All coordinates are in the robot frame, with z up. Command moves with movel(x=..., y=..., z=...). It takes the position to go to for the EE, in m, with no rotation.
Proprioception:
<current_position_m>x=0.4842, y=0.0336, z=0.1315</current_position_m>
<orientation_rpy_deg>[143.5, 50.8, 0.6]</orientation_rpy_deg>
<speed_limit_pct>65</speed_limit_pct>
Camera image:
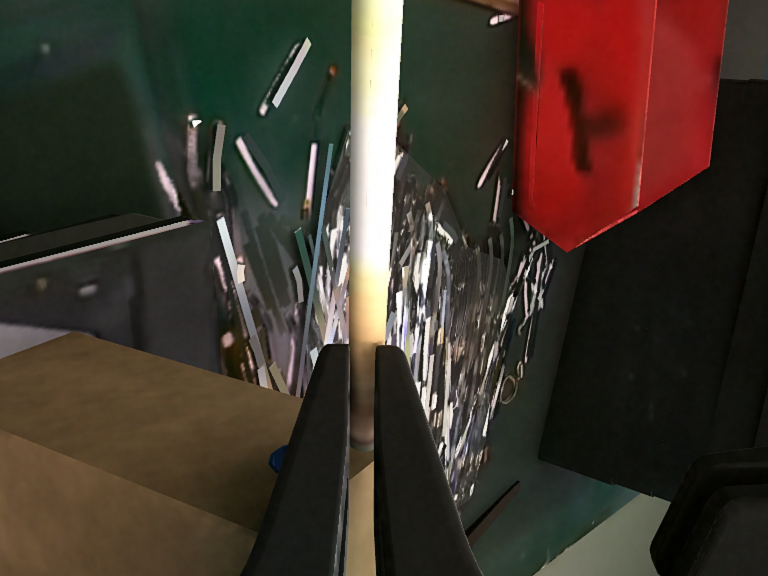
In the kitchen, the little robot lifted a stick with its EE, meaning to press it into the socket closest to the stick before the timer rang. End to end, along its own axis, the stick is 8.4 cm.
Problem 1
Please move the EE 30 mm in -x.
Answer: movel(x=0.4542, y=0.0336, z=0.1315)
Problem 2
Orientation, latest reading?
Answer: [143.5, 50.8, 0.6]
